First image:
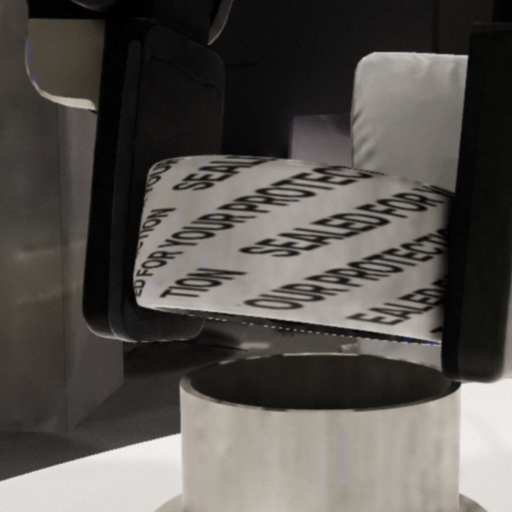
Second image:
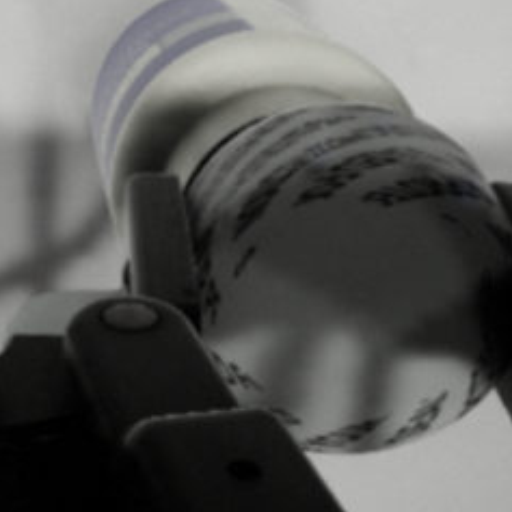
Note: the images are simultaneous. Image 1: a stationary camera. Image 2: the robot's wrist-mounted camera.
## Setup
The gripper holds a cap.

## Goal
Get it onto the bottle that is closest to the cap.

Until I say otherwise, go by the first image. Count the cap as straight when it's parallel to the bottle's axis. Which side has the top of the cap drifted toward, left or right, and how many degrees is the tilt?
Right, 7°

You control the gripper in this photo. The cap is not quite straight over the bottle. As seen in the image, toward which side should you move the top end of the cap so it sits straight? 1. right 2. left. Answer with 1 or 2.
2

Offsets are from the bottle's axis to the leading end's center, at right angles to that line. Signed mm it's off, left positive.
2.5 mm

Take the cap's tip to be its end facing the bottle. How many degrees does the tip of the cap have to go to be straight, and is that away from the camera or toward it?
11°, away from the camera

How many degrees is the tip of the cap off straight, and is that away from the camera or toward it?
11°, toward the camera
